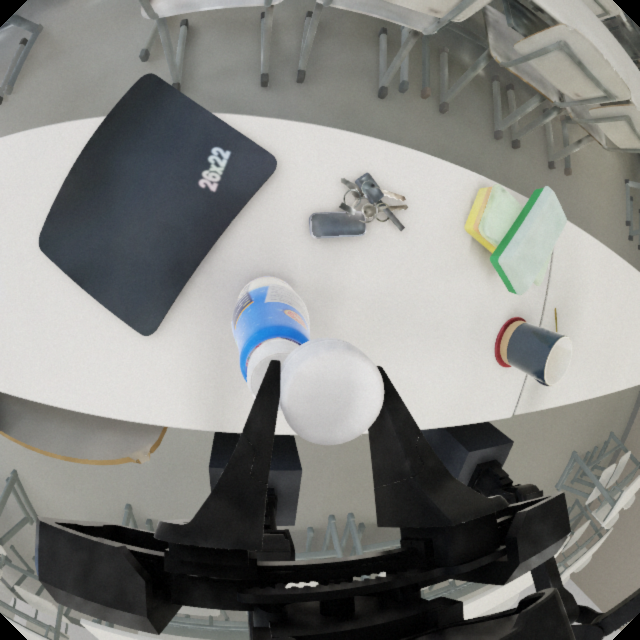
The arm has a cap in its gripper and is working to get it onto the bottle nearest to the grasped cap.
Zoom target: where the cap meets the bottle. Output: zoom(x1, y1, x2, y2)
zoom(200, 260, 440, 500)
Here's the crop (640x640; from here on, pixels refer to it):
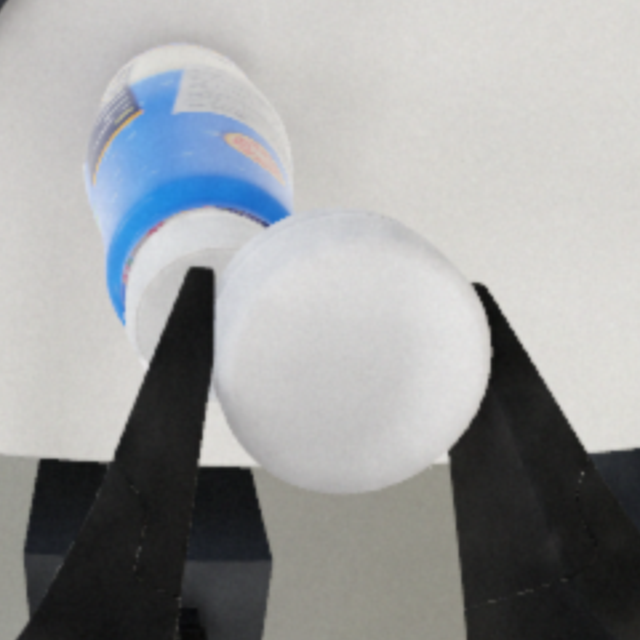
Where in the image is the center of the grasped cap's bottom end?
(331, 329)
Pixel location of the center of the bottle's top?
(218, 326)
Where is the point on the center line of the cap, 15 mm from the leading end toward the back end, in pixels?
(354, 362)
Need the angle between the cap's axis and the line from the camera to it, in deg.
22.9
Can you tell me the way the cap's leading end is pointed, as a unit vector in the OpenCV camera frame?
[-0.20, -0.12, 0.97]
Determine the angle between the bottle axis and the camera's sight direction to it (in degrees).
25.5
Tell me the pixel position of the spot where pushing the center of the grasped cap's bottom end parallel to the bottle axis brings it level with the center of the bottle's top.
(308, 283)
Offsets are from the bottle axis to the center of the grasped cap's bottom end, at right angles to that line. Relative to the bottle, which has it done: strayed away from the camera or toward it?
toward
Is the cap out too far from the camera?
No
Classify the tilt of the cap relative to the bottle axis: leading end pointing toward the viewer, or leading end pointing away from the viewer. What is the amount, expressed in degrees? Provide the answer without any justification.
5.9 deg away
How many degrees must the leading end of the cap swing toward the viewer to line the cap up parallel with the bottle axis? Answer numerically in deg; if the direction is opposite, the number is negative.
5.9
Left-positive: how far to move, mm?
18 mm
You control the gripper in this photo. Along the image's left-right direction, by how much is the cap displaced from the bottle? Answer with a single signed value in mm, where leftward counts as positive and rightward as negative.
-18 mm
